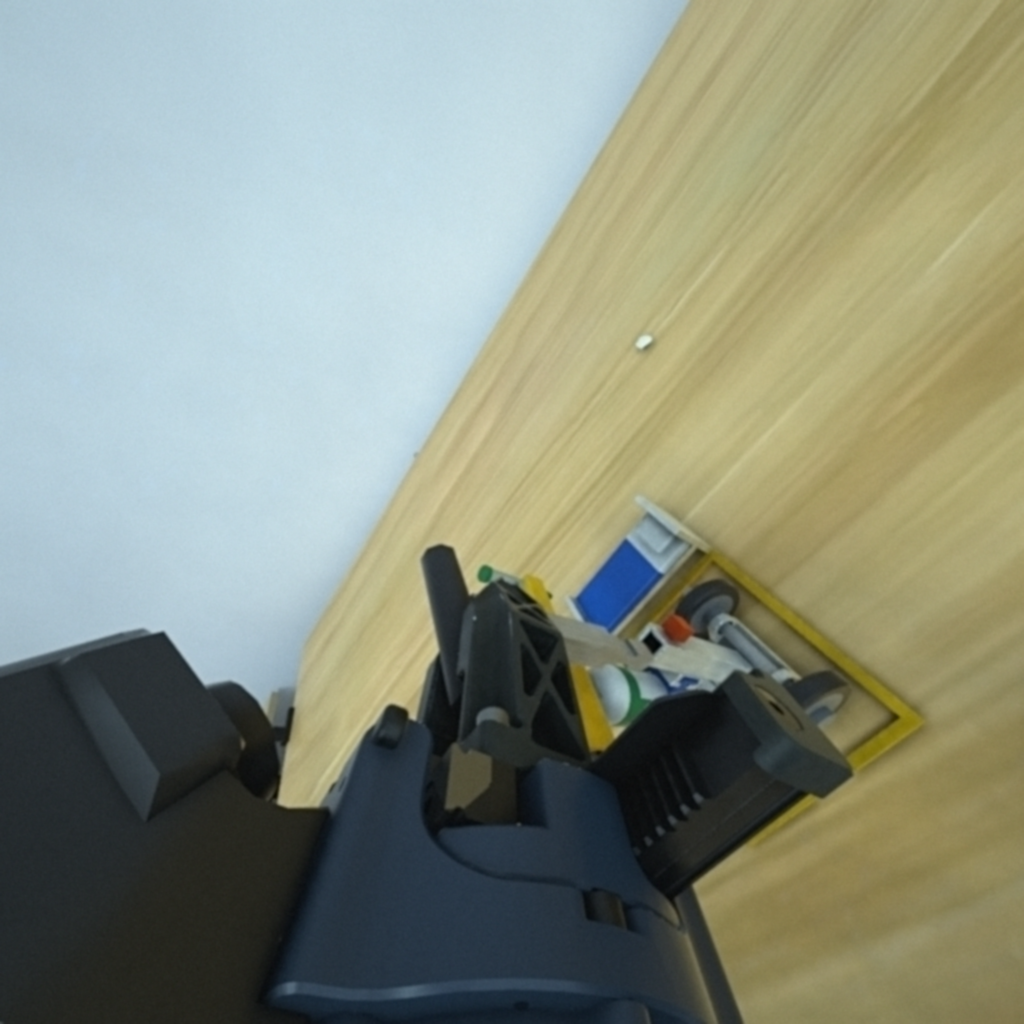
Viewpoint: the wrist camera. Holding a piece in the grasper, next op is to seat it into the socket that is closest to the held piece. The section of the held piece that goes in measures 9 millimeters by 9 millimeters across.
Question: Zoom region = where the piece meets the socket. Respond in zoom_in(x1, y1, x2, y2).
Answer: zoom_in(590, 600, 720, 730)
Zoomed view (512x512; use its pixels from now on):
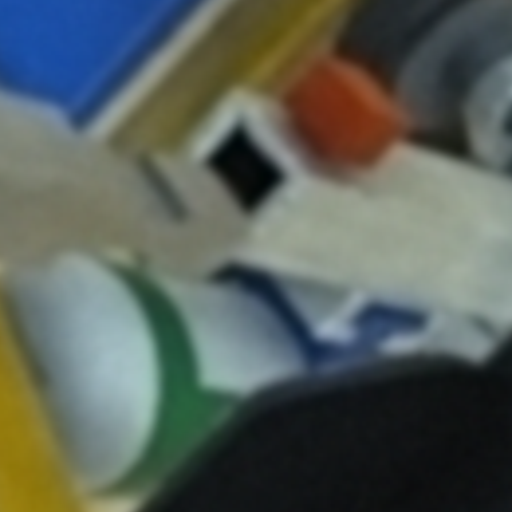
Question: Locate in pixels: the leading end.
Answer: (223, 225)
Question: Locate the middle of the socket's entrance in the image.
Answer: (232, 172)
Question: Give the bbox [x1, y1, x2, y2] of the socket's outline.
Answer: [183, 113, 284, 232]
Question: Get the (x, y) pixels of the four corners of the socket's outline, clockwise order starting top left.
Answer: (233, 113), (284, 175), (231, 232), (183, 168)
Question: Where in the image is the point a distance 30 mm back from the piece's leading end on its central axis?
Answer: (54, 188)
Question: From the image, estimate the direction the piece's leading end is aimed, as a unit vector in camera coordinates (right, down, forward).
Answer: [0.78, 0.33, 0.52]
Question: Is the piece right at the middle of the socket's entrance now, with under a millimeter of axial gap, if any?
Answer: No
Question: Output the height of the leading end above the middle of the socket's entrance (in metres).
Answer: 0.0131 m
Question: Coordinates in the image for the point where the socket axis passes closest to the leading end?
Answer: (169, 154)
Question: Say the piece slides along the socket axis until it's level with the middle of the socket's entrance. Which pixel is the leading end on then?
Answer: (287, 241)
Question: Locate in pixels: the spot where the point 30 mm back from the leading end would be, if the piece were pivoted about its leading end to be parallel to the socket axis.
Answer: (56, 184)
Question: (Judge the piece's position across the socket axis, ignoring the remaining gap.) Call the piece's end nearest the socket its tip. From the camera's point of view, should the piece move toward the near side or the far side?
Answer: Toward the far side.
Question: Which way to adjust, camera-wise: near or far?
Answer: Far.
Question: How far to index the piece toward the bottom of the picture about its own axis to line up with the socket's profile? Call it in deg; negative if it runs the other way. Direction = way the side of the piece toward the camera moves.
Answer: 0
